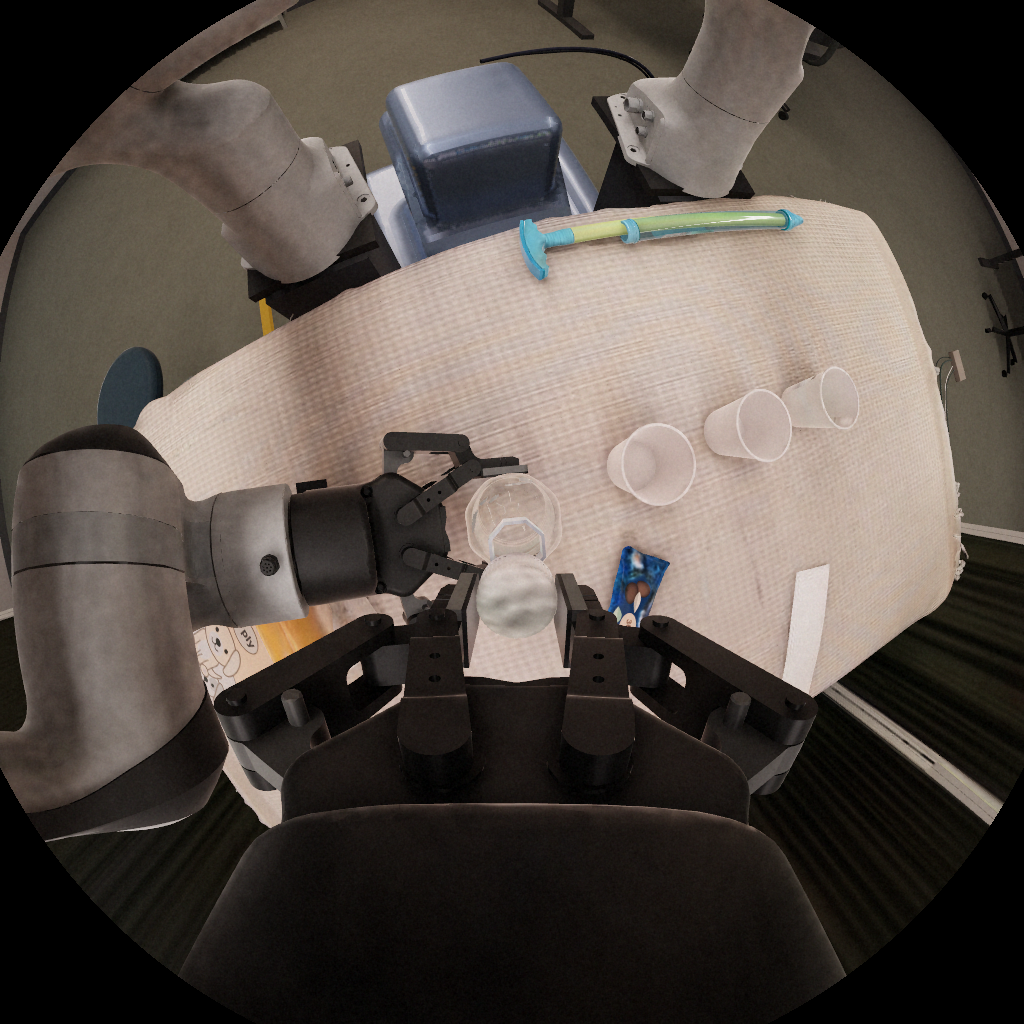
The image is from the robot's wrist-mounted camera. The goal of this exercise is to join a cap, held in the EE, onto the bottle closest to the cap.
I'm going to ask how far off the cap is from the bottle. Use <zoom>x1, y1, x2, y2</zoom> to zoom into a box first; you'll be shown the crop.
<zoom>390, 500, 600, 710</zoom>
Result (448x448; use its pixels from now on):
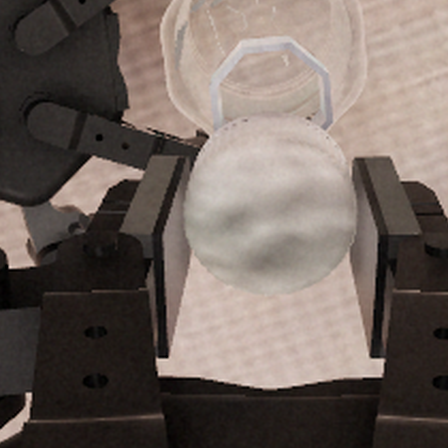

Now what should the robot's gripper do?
Tilt the cap's tail end 5 deg up in the image, pivoting on its leading end. Move the cap 15 mm up in the image. Then push it straight on.

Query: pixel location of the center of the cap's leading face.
(270, 187)

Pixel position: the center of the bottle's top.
(271, 103)

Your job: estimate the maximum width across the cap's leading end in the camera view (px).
159

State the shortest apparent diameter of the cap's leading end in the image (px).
147

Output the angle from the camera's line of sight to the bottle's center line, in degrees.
11

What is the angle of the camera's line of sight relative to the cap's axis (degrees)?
22

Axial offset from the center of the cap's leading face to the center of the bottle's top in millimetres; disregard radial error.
Unclear from nearly end-on: about 6 to 24 mm. A look from the side would help.

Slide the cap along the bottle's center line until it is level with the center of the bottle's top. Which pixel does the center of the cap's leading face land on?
(269, 175)
